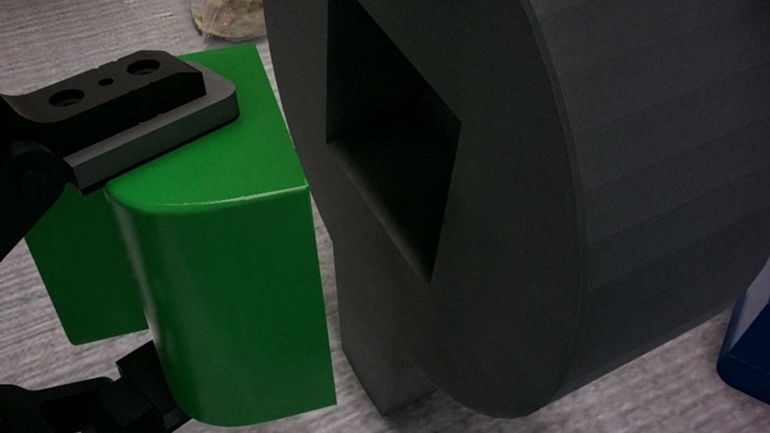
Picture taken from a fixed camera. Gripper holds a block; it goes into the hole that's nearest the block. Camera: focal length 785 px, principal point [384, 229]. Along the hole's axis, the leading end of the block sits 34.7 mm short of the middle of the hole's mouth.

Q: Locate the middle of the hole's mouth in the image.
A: [380, 135]

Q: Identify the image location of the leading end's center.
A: [294, 219]

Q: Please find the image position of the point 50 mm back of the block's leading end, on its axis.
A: [75, 266]

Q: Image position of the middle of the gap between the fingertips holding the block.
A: [237, 217]

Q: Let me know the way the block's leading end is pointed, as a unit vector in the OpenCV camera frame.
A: [0.96, -0.21, 0.19]

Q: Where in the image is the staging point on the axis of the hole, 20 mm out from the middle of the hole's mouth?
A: [313, 158]

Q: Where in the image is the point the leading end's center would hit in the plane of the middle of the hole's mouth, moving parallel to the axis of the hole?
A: [420, 173]

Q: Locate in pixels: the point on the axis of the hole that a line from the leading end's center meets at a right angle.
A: [261, 176]

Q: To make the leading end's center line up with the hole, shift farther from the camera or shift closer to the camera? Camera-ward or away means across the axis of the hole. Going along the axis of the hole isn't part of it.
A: Farther

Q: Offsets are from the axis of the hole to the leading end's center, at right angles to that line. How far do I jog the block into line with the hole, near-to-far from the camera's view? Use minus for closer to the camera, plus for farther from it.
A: +16.1 mm

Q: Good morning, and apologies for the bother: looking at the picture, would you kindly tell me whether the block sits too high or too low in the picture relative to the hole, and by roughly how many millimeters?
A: Too low, by 12.7 mm

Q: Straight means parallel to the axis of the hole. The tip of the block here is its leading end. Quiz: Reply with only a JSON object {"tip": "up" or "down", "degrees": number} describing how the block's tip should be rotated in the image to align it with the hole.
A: {"tip": "up", "degrees": 8}

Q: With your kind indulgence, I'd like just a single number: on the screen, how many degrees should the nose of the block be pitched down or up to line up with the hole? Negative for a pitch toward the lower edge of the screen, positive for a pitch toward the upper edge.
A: +8°

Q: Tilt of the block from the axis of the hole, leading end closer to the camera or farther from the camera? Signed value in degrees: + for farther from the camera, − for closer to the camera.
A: -10

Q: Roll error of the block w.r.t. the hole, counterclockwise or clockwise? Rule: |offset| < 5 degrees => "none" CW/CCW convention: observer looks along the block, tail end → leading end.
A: Counterclockwise

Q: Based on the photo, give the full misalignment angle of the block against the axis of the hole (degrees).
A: 13 degrees
